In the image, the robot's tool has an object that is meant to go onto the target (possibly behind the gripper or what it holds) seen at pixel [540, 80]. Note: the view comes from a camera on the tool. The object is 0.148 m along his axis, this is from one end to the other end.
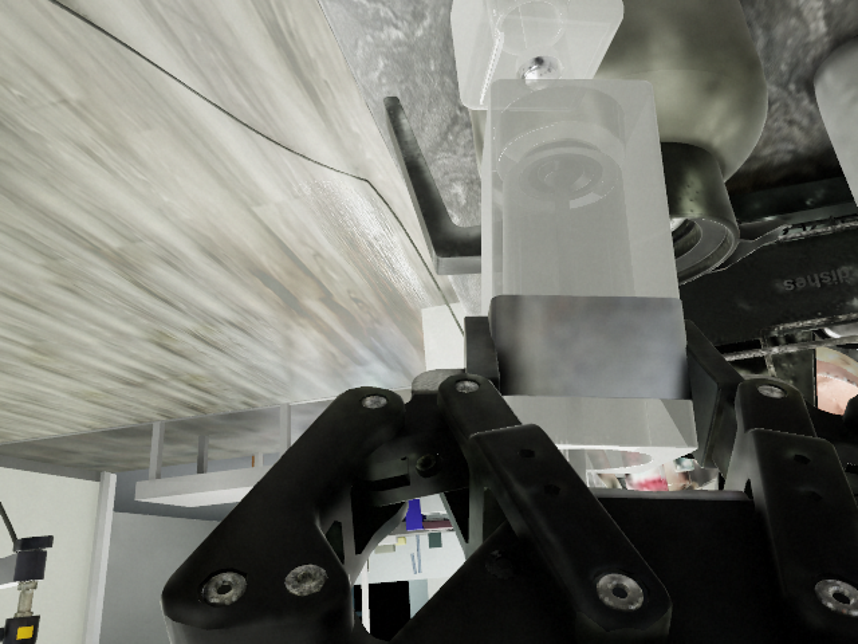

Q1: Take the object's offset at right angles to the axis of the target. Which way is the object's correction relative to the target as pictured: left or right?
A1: Left
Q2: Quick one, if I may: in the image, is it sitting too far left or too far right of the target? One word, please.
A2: right
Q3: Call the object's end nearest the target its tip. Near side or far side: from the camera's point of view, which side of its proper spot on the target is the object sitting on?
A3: Near side
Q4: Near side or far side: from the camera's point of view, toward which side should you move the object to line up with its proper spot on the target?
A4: Far side
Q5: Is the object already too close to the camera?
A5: Yes
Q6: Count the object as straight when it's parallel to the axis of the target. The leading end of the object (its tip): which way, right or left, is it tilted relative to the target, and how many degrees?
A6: Right, 6°
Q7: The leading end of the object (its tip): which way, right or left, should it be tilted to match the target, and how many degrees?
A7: Left, 6°
